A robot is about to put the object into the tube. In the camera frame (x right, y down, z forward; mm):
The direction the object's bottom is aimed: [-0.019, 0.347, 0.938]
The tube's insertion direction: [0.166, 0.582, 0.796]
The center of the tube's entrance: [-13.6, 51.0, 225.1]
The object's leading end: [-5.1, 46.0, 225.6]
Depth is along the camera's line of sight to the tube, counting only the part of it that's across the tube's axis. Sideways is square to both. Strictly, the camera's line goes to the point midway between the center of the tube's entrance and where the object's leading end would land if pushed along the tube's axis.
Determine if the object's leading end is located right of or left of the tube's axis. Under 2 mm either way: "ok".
right
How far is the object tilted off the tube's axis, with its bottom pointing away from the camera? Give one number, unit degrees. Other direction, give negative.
18.9
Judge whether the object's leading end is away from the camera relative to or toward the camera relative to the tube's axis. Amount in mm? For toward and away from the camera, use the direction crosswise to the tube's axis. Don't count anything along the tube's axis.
away, 0.2 mm
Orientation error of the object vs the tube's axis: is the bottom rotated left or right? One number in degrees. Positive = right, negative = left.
-2.6
